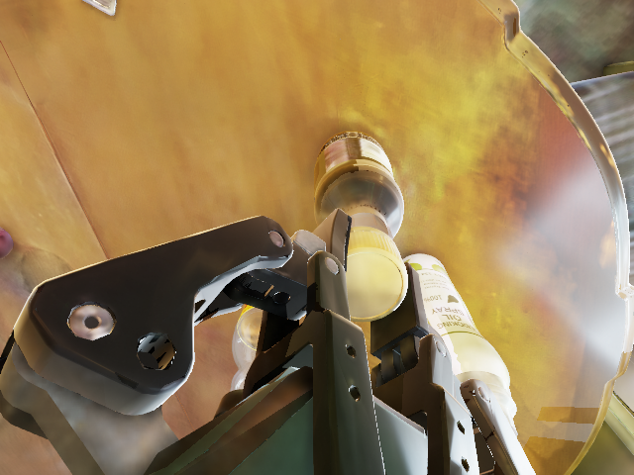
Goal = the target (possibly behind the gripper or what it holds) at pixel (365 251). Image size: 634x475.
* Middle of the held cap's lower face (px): (359,263)

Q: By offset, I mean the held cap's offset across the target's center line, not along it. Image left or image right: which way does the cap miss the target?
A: Image left
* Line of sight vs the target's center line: 26°
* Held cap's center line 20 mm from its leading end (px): (363,287)
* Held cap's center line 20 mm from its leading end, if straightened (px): (362,288)

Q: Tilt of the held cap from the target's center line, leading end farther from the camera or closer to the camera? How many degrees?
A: 0°
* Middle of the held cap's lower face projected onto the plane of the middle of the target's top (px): (357,248)
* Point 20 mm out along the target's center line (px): (369,272)
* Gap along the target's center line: 15 mm
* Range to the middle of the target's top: 15.9 cm

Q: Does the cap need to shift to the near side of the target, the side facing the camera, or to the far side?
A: far
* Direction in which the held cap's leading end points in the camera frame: [0.03, -0.38, 0.93]
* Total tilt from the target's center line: 1°
